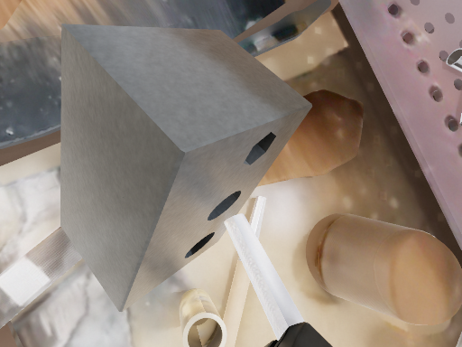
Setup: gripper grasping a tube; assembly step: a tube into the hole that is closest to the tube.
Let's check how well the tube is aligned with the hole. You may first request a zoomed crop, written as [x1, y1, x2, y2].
[170, 170, 330, 330]
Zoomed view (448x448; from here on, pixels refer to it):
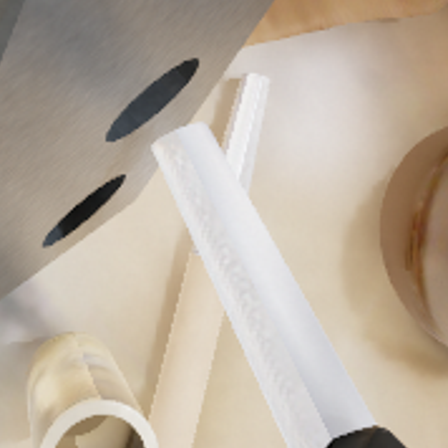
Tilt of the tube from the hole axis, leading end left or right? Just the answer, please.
Right
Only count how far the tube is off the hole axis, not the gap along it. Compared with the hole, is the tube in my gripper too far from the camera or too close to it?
It's too far from the camera.
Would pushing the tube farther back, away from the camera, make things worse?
Yes
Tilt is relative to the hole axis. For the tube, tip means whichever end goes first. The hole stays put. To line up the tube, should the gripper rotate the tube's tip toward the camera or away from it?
Rotate the tip 8° toward the camera.
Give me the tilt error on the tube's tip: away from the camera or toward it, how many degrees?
Away from the camera, 8°
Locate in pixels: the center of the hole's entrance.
(154, 100)
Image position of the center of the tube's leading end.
(178, 134)
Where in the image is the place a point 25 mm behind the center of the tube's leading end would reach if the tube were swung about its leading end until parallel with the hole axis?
(366, 338)
